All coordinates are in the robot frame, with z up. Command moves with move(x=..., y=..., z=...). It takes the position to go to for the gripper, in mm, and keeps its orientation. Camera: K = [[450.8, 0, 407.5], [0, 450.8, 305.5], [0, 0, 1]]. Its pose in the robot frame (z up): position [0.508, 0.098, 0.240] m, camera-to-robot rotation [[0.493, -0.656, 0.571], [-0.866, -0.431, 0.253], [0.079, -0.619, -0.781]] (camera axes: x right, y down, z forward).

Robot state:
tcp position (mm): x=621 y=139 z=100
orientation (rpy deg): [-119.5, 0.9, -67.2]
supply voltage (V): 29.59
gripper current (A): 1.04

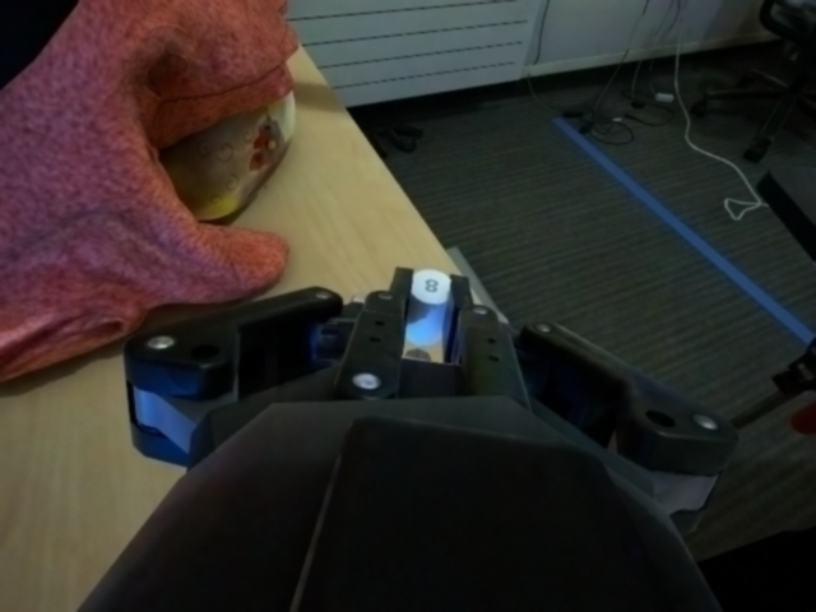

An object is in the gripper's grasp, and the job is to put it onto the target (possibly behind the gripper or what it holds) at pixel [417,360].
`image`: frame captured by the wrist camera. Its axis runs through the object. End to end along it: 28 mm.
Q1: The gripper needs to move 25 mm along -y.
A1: move(x=621, y=114, z=100)
